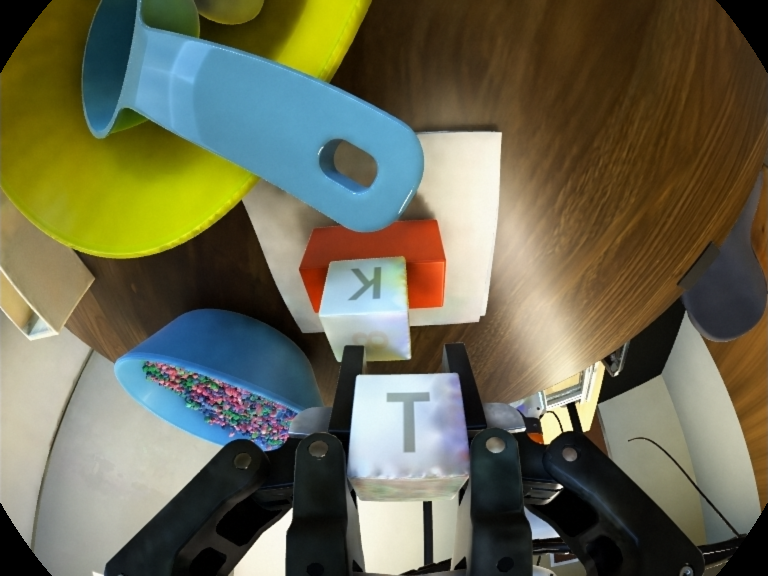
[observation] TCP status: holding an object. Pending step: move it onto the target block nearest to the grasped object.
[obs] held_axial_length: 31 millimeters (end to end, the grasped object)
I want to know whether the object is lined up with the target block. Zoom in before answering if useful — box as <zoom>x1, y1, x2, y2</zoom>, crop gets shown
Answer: <zoom>300, 180, 620, 500</zoom>
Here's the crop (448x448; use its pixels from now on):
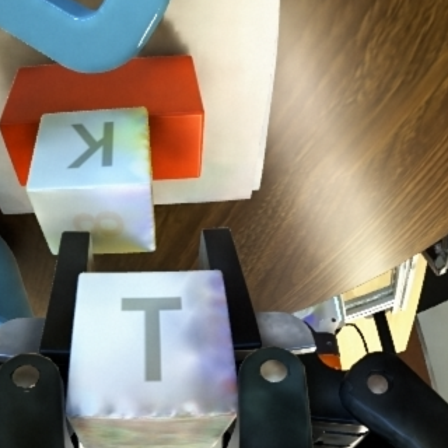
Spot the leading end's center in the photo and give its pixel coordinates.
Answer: (149, 306)
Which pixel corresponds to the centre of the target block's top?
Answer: (95, 225)
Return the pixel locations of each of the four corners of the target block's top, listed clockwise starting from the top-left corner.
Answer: (23, 190), (152, 183), (156, 253), (51, 256)
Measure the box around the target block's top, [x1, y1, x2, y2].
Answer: [23, 183, 156, 256]
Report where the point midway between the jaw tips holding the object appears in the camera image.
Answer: (147, 256)
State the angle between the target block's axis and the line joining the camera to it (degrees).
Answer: 55 degrees
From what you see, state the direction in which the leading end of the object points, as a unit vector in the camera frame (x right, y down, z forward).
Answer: [0.03, -0.62, 0.79]
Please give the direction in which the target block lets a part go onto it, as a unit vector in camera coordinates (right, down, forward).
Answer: [0.02, -0.70, 0.71]
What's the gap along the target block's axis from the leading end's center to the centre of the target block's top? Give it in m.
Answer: 0.021 m
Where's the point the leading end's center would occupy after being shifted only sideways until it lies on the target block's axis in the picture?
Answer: (91, 301)
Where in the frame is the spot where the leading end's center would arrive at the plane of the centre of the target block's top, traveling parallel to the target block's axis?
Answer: (147, 231)
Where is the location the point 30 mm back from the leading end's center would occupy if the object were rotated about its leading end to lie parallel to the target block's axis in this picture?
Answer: (151, 436)
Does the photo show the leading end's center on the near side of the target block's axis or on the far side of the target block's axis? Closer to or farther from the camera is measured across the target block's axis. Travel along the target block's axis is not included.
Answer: Far side
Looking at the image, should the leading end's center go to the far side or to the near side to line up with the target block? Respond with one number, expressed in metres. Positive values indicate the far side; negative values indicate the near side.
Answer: -0.003
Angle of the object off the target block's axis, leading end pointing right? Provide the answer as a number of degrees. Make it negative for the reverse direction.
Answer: 1
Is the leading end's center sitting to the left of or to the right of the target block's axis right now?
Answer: Right
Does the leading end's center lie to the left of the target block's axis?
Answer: No
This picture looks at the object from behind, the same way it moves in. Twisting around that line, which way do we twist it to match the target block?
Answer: Counterclockwise.
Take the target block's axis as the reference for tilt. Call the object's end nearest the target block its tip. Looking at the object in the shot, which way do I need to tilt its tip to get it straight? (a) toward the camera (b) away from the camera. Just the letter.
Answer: a
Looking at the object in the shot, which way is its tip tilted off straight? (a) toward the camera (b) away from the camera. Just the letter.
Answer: b
